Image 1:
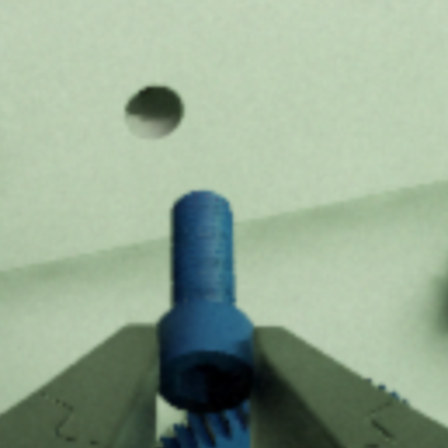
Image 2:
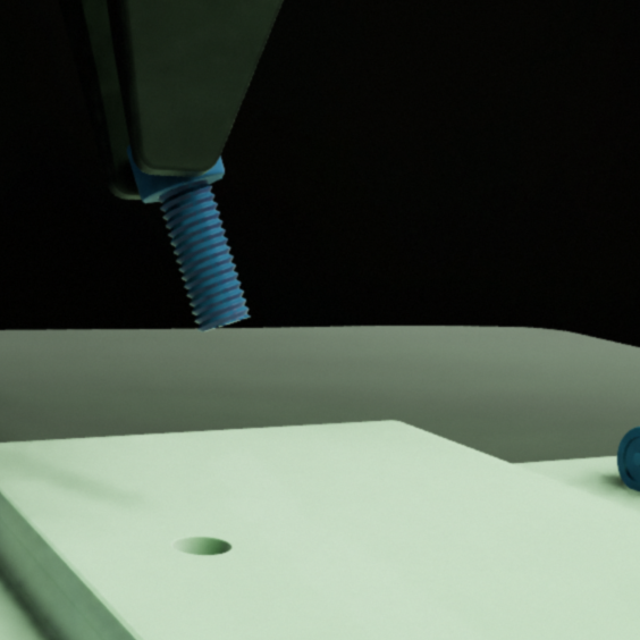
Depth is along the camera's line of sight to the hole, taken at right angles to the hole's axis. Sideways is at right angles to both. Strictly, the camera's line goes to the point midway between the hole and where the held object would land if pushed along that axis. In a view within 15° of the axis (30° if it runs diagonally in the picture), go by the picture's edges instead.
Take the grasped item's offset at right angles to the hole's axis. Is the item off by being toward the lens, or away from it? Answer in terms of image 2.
Away from the lens, 3 mm.

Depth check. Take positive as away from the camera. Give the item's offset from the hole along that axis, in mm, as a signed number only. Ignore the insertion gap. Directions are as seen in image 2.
+3

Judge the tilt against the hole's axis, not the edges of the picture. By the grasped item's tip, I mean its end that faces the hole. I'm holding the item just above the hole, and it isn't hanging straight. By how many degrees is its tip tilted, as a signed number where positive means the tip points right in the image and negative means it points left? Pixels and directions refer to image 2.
20°

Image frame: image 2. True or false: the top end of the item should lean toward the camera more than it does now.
True

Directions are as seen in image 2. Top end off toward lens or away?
away

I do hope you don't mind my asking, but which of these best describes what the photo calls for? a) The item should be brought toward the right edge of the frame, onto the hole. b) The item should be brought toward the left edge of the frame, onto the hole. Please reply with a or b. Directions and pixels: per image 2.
b
